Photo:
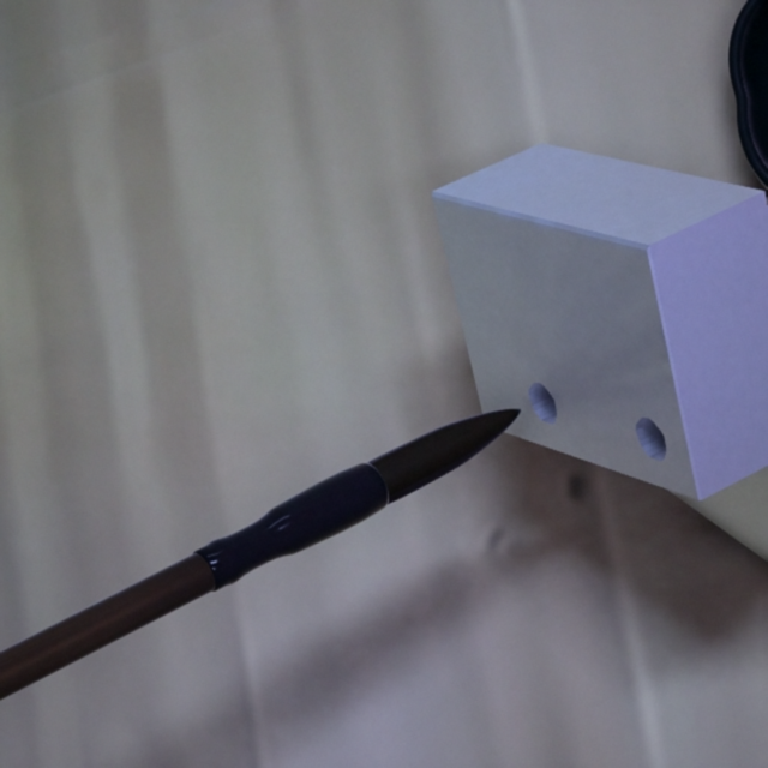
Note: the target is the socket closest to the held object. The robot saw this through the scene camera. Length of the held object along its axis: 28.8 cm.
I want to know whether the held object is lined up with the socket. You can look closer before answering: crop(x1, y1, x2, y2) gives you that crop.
crop(350, 260, 590, 500)
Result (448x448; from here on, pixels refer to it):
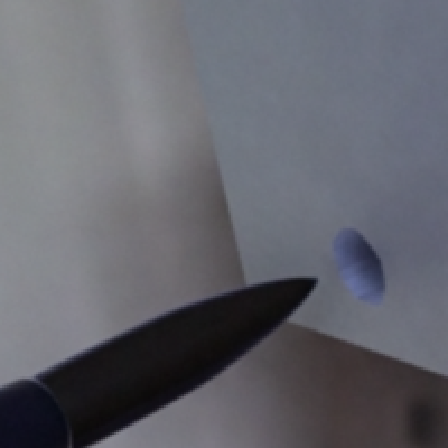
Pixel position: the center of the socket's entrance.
(359, 266)
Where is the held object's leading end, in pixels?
(317, 279)
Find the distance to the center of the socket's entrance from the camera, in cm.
58.9 cm
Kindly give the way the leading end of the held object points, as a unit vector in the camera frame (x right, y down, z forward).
[0.79, -0.39, 0.46]
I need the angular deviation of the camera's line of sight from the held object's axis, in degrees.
60
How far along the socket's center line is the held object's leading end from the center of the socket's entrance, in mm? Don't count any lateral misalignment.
1.4 mm
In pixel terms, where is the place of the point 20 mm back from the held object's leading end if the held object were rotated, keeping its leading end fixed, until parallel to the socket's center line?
(162, 355)
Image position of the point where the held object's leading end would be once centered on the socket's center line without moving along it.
(348, 271)
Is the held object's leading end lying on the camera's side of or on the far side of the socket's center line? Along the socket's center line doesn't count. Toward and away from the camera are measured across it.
far side
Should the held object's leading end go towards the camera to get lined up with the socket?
yes
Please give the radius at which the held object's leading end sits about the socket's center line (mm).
6.6
